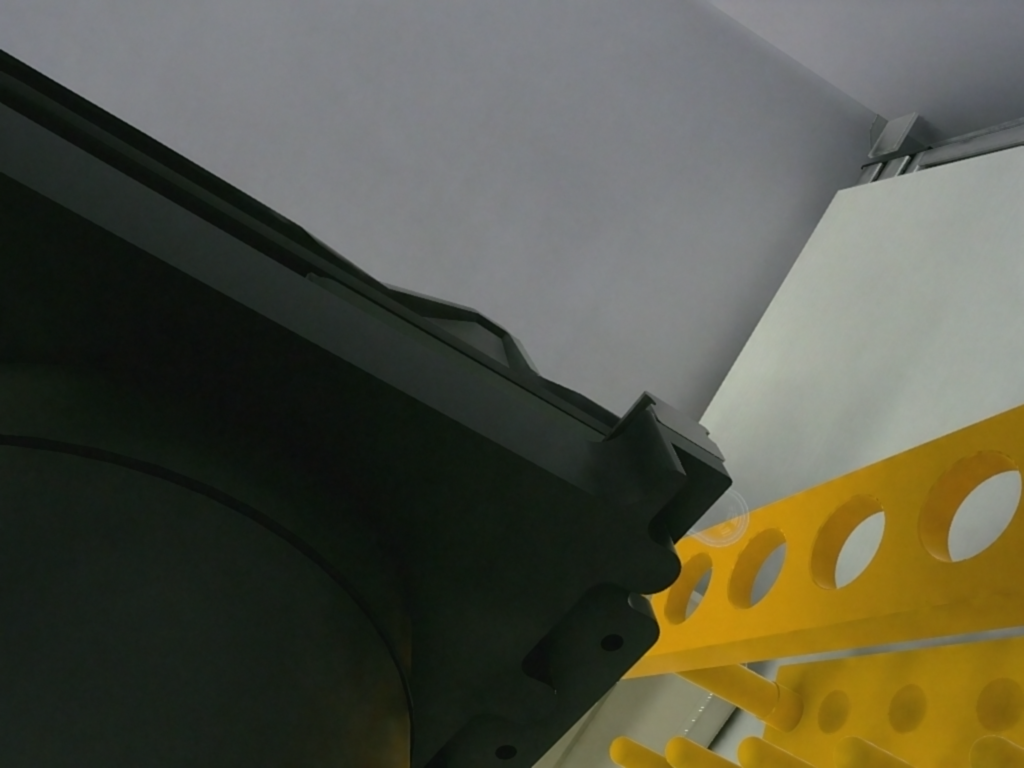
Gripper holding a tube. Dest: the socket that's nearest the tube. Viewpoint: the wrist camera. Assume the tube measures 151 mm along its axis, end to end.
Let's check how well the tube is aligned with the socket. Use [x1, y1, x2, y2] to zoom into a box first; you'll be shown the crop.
[680, 430, 880, 630]
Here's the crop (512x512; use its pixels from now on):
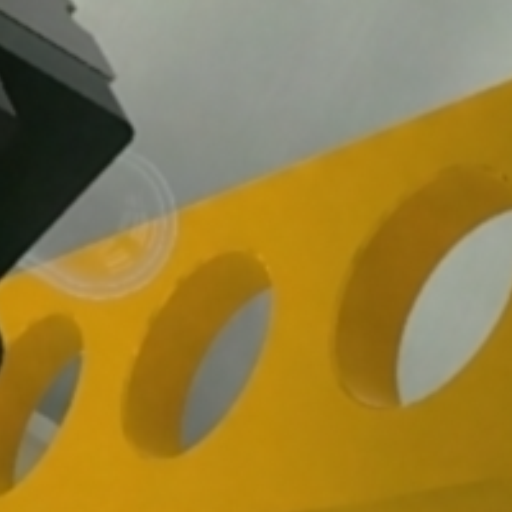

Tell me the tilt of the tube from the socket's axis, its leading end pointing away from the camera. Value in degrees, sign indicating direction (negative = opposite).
12

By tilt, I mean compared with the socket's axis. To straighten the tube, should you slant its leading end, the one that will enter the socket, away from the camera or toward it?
toward

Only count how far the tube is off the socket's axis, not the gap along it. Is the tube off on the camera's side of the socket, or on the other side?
the camera's side

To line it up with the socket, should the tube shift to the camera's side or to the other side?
the other side

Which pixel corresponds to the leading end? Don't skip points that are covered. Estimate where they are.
(151, 250)

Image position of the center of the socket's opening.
(193, 351)

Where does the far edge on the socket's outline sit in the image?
(147, 323)

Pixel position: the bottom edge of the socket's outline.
(138, 452)

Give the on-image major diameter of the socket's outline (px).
228 px

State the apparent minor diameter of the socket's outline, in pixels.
113 px

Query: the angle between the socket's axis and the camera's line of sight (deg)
62°

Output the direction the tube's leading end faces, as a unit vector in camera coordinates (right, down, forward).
[0.81, 0.47, 0.34]

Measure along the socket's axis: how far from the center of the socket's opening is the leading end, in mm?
10 mm

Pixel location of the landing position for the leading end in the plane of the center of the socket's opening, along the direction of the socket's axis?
(234, 297)
